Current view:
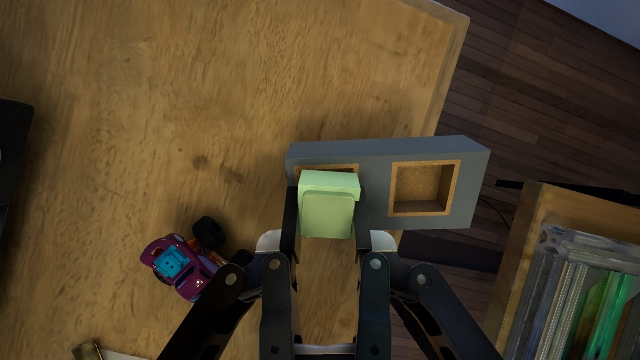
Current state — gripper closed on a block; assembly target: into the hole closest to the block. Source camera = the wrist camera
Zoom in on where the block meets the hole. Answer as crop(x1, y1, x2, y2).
crop(260, 140, 360, 240)
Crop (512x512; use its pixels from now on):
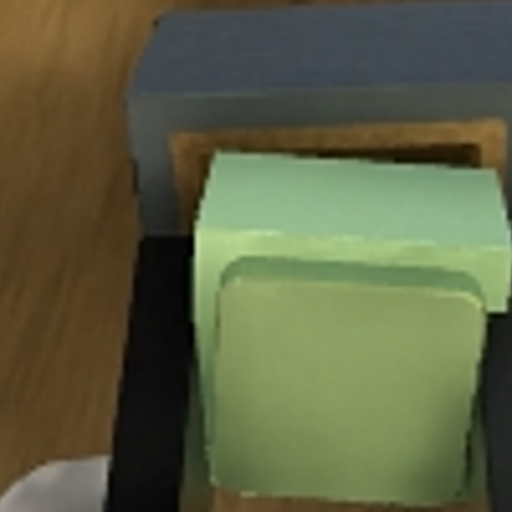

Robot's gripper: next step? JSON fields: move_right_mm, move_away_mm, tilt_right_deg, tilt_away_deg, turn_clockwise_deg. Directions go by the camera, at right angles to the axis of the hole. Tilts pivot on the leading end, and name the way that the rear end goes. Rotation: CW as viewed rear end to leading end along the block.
{"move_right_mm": -0.3, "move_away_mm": 0.2, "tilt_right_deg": 0, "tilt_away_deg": 0, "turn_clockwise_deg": -6}

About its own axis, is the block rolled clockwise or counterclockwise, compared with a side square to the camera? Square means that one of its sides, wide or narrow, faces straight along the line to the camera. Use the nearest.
Clockwise
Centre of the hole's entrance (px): [343, 271]
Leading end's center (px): [345, 281]
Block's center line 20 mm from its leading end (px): [344, 377]
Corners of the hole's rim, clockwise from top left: [196, 154], [480, 143], [479, 379], [221, 386]
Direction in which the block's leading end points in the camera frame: [0.04, -0.44, 0.90]
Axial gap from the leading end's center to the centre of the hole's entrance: 2.8 mm
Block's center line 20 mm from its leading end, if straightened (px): [344, 378]
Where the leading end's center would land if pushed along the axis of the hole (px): [346, 269]
